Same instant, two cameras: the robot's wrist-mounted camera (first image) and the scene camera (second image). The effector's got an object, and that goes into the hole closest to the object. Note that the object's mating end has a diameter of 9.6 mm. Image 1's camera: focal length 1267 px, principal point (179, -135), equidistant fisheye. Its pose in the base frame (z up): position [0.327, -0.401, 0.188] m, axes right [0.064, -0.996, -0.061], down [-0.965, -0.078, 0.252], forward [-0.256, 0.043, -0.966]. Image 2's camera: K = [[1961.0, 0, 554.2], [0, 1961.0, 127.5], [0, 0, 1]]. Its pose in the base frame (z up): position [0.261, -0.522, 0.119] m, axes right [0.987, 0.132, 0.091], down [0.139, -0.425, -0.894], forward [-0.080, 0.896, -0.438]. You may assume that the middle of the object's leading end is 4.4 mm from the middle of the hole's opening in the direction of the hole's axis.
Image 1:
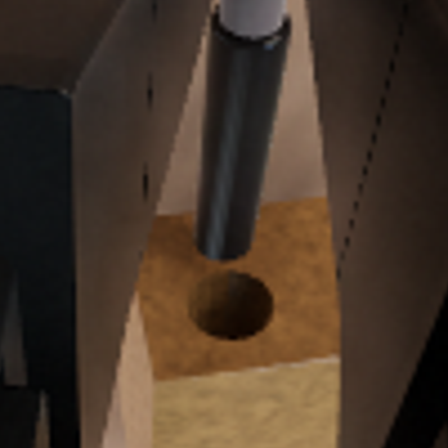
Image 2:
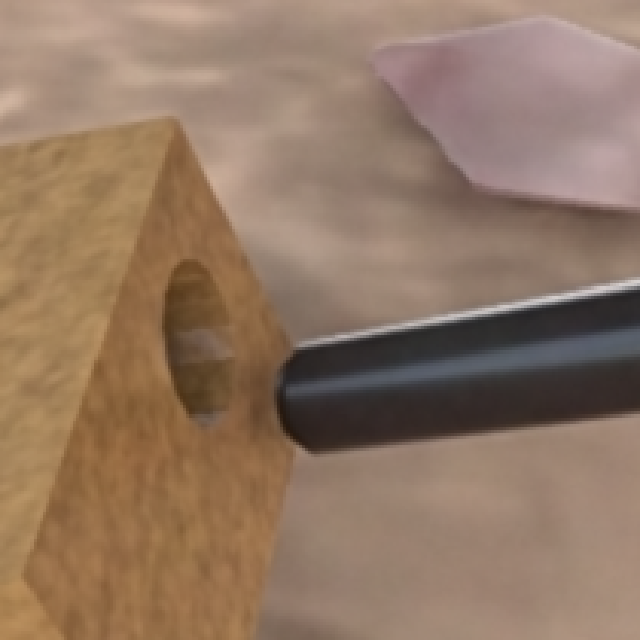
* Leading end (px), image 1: (222, 244)
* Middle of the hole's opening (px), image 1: (230, 304)
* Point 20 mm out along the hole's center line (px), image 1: (241, 212)
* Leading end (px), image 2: (292, 403)
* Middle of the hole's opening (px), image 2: (199, 342)
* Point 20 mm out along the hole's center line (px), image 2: (465, 302)
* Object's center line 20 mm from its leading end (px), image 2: (551, 361)
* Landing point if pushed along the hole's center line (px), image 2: (236, 410)
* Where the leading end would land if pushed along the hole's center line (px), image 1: (220, 264)

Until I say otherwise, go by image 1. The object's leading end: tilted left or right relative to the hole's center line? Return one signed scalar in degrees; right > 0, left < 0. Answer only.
-1

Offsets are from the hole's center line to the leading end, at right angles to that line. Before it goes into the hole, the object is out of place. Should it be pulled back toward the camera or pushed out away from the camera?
Pulled back

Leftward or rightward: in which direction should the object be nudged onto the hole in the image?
Rightward

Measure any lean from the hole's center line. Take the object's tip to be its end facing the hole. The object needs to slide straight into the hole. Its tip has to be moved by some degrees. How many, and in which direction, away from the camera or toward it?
2 degrees, toward the camera.

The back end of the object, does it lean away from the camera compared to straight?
No
